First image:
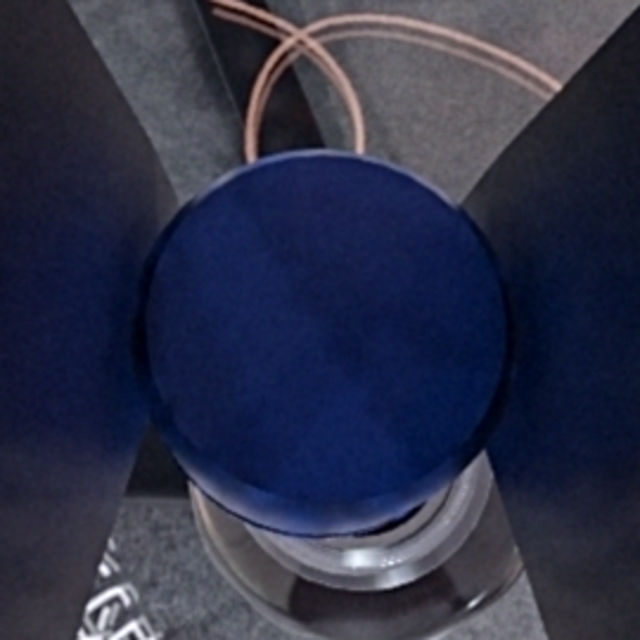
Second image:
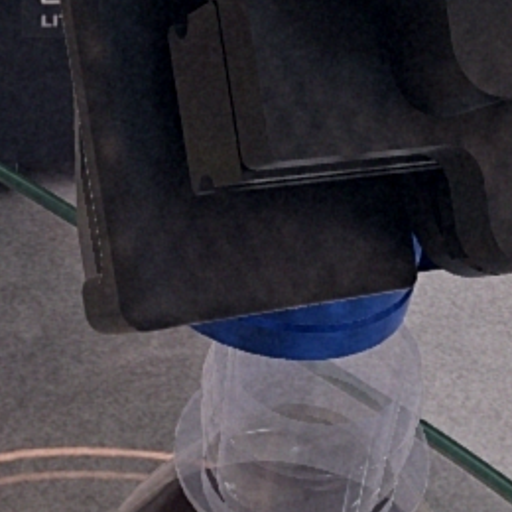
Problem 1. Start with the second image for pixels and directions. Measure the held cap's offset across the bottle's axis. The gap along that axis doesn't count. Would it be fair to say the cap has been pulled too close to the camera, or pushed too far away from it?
pushed
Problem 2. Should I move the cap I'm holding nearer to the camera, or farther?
I should move it nearer.
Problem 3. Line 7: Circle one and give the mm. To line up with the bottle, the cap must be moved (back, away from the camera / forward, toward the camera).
Forward, toward the camera, 3.4 mm
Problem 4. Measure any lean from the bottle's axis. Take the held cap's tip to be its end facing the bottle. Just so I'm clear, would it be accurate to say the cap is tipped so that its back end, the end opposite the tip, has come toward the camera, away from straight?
No
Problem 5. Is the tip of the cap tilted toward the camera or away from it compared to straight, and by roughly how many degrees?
Toward the camera, 8°
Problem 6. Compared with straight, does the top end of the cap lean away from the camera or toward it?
away
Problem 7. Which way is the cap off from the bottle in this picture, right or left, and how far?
Left, 6.1 mm
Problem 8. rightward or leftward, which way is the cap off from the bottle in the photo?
leftward
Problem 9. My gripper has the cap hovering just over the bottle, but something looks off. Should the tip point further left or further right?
Further right.
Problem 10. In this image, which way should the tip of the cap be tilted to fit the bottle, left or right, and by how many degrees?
Right, 3 degrees
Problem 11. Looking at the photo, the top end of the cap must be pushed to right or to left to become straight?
left
